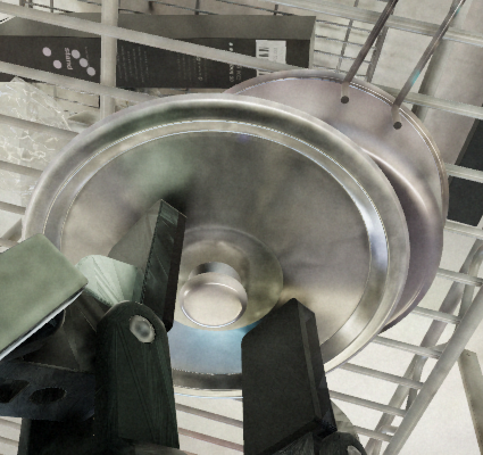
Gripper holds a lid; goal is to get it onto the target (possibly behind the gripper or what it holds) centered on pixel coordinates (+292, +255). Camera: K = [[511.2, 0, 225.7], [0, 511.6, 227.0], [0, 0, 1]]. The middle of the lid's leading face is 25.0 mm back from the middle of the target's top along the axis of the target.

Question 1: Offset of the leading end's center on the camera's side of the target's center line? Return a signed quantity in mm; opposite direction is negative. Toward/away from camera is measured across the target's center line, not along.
+6.5

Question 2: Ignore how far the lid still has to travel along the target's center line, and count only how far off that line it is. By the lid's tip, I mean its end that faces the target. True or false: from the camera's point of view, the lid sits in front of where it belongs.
True

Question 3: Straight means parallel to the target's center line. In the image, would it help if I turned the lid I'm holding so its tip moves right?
Yes

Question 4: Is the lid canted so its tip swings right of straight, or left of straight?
Left
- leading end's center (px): (215, 271)
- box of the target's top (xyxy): [163, 126, 437, 351]
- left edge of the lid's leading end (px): (54, 248)
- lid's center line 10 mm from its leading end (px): (213, 296)
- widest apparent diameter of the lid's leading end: 322 px
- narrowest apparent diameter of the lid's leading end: 253 px
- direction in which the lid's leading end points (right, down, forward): [0.03, -0.57, 0.82]
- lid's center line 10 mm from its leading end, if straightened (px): (206, 295)
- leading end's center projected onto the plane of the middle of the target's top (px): (232, 221)
